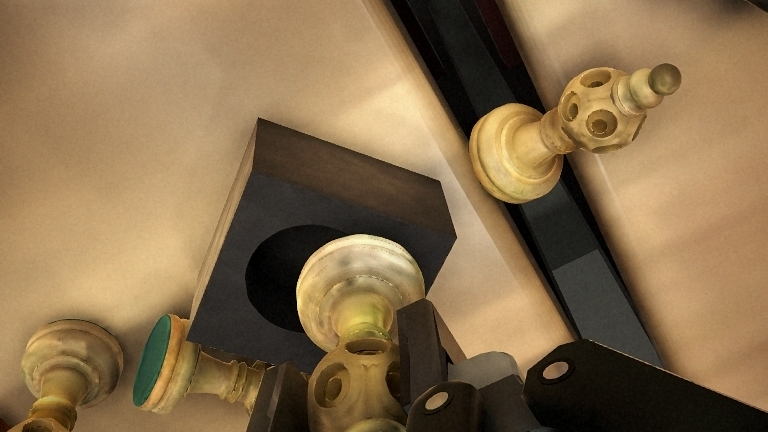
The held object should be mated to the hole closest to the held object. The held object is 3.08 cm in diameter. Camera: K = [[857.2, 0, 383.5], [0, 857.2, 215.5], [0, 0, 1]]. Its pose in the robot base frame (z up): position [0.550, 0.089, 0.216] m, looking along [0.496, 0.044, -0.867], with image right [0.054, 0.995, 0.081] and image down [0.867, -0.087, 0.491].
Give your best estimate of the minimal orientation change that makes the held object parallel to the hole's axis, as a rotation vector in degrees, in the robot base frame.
[-1, 5, 0]
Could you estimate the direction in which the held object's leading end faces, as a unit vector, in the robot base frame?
[0.08, 0.02, -1.00]
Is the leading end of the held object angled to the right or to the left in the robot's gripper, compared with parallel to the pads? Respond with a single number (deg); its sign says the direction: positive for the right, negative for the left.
-1
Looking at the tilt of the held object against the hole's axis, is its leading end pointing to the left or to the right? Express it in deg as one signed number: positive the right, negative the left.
1
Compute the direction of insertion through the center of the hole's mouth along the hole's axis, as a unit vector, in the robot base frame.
[0.00, 0.00, -1.00]
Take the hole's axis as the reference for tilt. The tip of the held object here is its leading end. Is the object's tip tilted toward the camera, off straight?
No.
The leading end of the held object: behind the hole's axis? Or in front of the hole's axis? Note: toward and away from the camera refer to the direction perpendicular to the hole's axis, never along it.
in front
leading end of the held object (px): (360, 289)
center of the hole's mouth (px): (310, 280)
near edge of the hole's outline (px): (306, 224)
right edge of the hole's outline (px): (375, 276)
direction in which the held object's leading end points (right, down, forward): [-0.06, -0.42, 0.91]
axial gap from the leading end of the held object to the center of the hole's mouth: 12.2 mm
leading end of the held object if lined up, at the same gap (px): (311, 308)
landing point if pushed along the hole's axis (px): (358, 262)
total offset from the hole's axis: 13.2 mm
